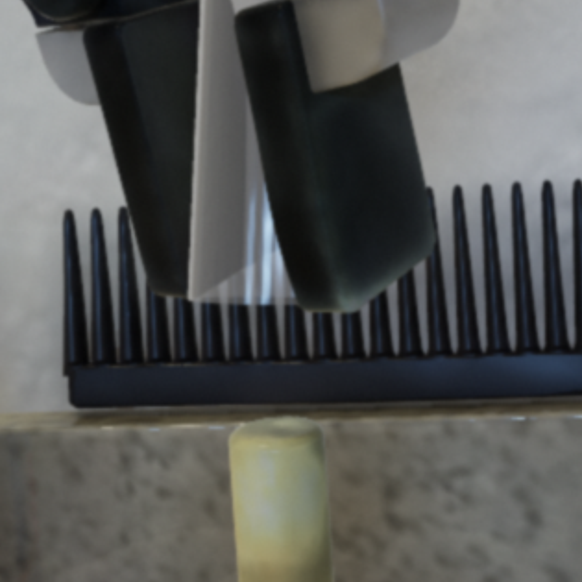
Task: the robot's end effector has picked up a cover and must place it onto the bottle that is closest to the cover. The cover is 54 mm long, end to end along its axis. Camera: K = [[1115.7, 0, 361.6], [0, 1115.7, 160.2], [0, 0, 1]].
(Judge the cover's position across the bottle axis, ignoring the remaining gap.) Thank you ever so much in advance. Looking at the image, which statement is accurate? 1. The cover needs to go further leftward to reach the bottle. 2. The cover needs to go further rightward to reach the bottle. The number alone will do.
1
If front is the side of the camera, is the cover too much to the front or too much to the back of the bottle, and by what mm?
Too much to the back, 2.4 mm.
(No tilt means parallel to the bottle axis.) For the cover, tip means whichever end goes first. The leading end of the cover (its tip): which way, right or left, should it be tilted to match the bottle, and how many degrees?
Right, 5°
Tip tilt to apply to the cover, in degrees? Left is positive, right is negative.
-5°
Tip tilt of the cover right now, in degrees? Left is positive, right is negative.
+5°
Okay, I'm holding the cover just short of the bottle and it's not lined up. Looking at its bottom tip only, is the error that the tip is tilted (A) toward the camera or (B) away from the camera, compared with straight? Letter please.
A
